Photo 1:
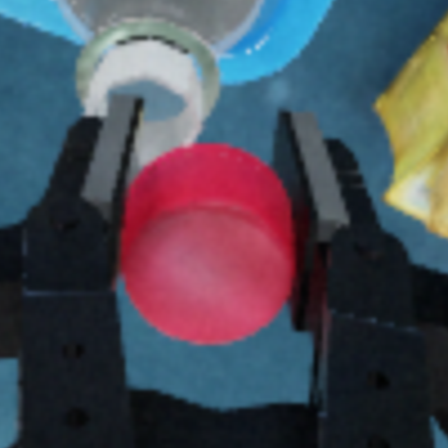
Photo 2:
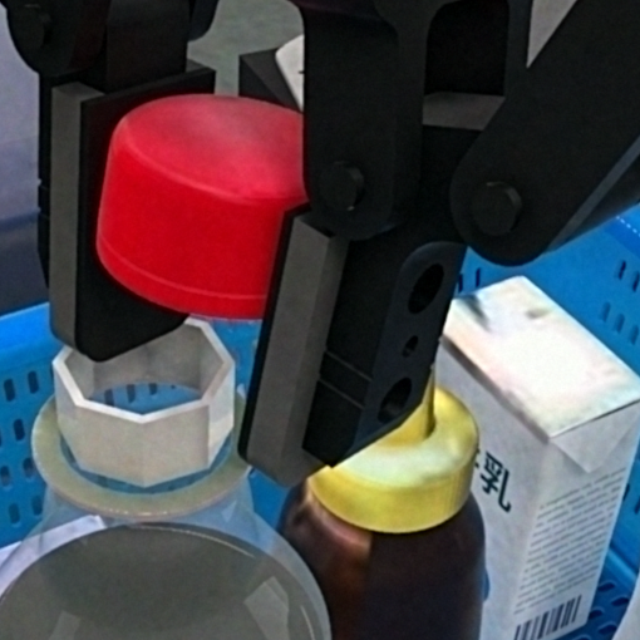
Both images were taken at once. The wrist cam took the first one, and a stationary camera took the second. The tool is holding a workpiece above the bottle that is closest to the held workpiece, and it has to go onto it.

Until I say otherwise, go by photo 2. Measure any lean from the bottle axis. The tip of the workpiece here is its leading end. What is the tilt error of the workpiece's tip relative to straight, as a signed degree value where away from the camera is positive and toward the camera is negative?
-7.0°

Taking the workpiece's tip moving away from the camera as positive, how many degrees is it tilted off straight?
-7.0°

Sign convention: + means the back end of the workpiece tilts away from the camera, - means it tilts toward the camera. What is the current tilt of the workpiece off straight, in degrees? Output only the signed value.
+7.0

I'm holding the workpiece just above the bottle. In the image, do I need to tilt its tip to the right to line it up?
Yes

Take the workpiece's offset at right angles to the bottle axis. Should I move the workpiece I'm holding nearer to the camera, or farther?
I should move it farther.

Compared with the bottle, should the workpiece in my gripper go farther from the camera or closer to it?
It should go farther from the camera.

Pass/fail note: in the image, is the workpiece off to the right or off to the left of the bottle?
Off to the right

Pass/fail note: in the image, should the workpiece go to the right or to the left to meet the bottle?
To the left

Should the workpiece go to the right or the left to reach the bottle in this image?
The left
